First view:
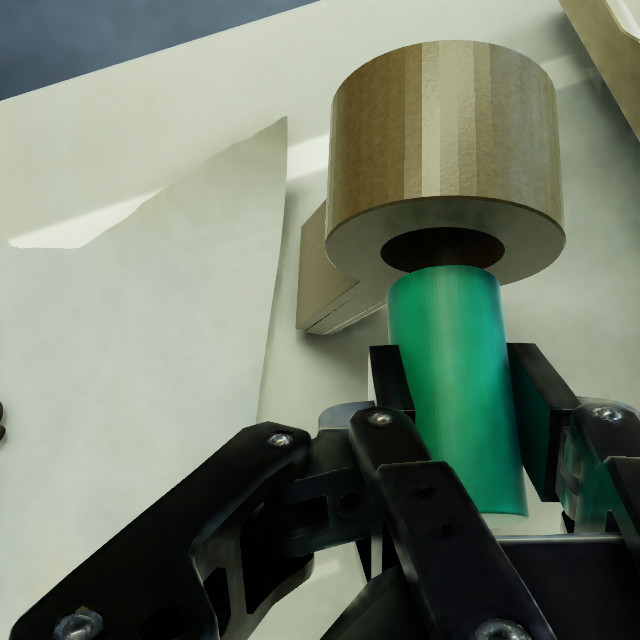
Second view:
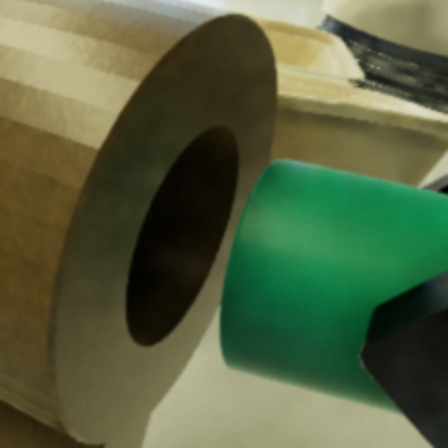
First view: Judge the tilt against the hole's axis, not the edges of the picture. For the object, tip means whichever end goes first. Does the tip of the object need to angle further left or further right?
Further right
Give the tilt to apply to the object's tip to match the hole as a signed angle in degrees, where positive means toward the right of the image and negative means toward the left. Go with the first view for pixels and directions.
+5°
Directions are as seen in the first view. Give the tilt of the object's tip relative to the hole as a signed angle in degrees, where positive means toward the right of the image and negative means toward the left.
-5°
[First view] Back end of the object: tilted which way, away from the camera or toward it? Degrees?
Toward the camera, 6°
